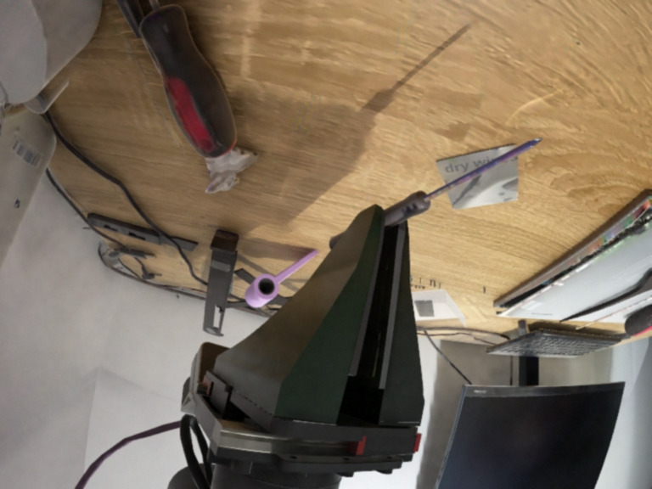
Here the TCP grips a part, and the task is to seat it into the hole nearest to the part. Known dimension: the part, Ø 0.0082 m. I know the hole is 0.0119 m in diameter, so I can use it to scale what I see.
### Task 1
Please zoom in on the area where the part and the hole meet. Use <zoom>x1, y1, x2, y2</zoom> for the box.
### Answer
<zoom>220, 180, 370, 330</zoom>
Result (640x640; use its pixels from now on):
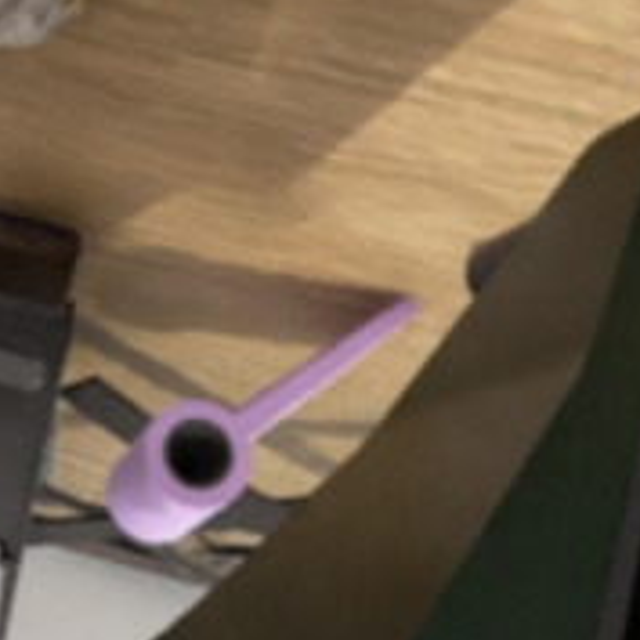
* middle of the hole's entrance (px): (198, 453)
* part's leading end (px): (491, 279)
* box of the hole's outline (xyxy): [169, 424, 228, 483]
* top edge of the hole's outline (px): (200, 424)
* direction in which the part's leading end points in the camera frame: [-0.53, 0.28, 0.80]
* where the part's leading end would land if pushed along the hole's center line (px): (203, 502)

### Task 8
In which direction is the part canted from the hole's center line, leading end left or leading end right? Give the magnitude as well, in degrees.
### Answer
Hard to tell from this view: probably between 37 degrees left and 23 degrees right. I'd look again from closer, or from another side.

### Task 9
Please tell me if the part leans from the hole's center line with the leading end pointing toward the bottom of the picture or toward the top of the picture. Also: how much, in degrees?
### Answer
Unclear from this view: somewhere between 17 degrees up and 43 degrees down. A closer look or another angle would help.

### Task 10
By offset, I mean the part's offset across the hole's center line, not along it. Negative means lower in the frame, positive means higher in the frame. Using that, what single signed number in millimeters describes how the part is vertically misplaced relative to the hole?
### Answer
-10 mm

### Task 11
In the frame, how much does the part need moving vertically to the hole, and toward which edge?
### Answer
10 mm, toward the top edge
